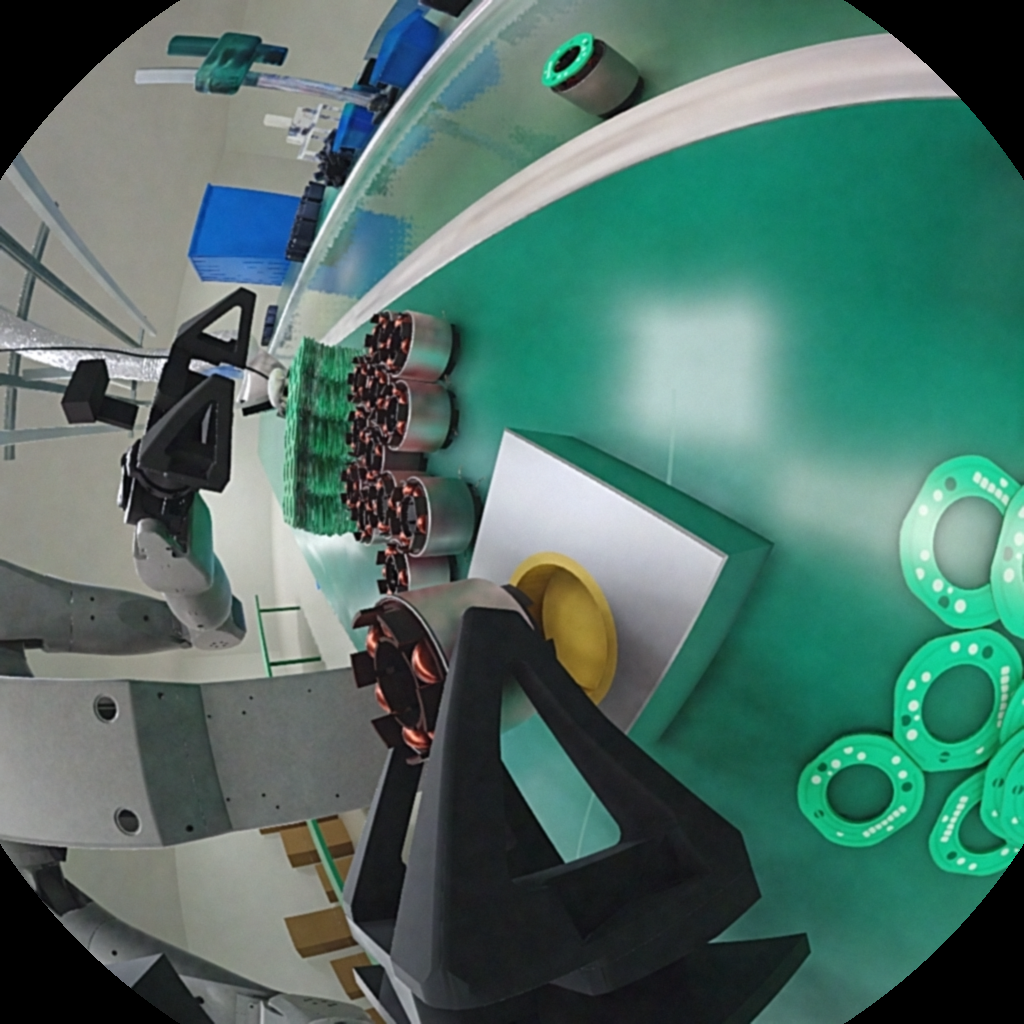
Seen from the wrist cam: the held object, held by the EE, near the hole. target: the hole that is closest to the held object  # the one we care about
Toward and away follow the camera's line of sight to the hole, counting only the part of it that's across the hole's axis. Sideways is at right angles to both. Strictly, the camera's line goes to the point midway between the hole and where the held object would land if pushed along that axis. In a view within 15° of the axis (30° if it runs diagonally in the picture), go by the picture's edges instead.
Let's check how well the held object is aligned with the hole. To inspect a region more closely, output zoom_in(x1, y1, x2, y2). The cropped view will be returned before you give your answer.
zoom_in(330, 510, 700, 880)
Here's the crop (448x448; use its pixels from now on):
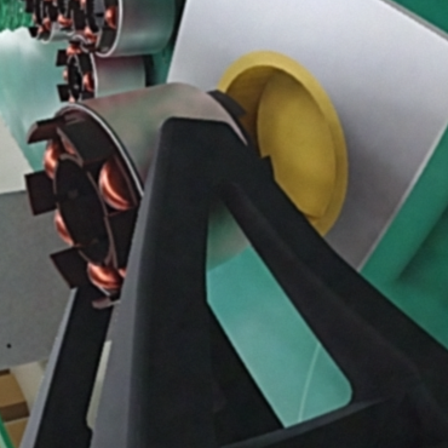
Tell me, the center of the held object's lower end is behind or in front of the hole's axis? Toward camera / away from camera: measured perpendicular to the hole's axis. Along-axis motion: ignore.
in front
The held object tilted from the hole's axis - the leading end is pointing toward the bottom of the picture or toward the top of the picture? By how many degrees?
up, 5 degrees
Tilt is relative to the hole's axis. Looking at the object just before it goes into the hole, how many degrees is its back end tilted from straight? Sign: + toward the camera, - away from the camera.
+5°
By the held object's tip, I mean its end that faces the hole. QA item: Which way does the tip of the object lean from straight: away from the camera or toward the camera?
The tip leans 5° away from the camera.
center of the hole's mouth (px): x=268, y=151
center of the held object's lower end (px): x=212, y=166
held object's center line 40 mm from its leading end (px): x=67, y=215
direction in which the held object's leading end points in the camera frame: [0.73, -0.07, 0.68]
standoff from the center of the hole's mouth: 21.1 mm
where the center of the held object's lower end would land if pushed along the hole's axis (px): x=276, y=149
